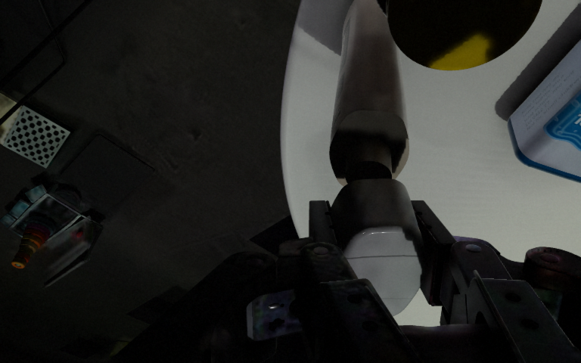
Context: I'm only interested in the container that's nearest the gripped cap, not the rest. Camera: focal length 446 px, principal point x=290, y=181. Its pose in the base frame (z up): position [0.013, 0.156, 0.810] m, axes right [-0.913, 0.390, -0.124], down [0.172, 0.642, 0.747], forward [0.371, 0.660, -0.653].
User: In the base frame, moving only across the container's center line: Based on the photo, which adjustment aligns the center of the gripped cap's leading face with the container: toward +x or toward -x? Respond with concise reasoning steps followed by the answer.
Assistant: Move to the right ≈ -0.1 mm, along [-0.96, 0.28, 0.00]
Move further from the camera ≈ -2.7 mm, along [0.28, 0.96, 0.00]
x: -0.1 × -0.96 + -2.7 × 0.28 = -0.7 mm
Final answer: -x

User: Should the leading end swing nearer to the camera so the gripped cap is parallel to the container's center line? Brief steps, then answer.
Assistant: Leading end at x=368, y=228
20 mm back along its center line: x=378, y=271
If it were straight, that would be at x=367, y=277
The difference has a component of 5.0 px nearer to the camera
At about 1.55 px/mm, that's 5.0 / 1.55 = 3.2 mm
Its tail end leans asin(3.2 / 20) = 9° that way, so its leading end points further from the camera
Final answer: yes

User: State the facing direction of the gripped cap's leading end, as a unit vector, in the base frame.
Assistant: [0.21, 0.11, -0.97]

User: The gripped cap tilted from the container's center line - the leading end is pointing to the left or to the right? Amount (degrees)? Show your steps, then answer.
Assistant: Leading end at x=368, y=228
20 mm back along its center line: x=378, y=271
If it were straight, that would be at x=367, y=277
The difference has a component of 10.9 px to the right
At about 3.09 px/mm, that's 10.9 / 3.09 = 3.5 mm
Its tail end leans asin(3.5 / 20) = 10° that way, so its leading end points to the left
Final answer: left, 10 degrees

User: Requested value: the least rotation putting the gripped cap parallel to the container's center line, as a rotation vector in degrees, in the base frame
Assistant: [-6, 12, 0]

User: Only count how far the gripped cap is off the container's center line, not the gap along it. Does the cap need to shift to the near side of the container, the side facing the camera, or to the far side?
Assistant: near

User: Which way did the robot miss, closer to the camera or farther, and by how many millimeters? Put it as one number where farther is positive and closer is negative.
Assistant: +2.7 mm
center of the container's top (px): x=368, y=177
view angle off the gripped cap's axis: 46 degrees
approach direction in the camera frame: [0.12, -0.75, 0.65]
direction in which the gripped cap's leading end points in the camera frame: [-0.03, -0.62, 0.78]
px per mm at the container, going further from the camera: 1.7
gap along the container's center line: 22.5 mm
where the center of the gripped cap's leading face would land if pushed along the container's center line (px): x=369, y=181
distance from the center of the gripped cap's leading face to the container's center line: 2.7 mm
